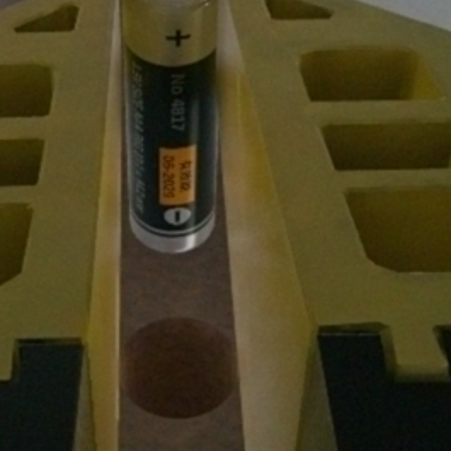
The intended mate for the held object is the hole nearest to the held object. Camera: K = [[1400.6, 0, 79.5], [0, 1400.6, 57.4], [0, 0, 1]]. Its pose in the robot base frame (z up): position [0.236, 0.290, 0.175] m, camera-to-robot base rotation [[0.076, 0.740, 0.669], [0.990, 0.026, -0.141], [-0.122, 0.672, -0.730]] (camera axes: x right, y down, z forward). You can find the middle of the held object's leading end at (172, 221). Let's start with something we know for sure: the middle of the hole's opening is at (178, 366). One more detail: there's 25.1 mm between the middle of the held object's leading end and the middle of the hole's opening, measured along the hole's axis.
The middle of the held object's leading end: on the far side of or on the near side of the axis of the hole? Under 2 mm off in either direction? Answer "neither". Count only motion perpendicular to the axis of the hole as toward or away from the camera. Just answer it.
far side

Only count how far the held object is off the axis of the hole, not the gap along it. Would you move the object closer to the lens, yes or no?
Yes

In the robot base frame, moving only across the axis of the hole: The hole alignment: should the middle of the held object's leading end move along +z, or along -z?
+z

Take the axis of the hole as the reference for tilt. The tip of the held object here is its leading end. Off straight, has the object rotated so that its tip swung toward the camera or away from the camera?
Away from the camera

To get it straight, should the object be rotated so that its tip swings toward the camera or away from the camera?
Toward the camera

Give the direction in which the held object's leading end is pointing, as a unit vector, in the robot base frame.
[1.00, -0.04, -0.08]

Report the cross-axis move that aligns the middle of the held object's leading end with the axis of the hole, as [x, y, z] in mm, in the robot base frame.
[0.0, 0.2, 3.2]

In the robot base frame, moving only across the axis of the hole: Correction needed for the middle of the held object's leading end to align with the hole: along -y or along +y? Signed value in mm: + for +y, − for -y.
0.2

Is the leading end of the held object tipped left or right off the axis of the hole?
left
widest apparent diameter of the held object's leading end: 84 px
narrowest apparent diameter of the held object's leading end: 68 px
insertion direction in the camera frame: [0.08, 0.74, 0.67]
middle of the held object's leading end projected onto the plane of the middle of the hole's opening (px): (178, 346)
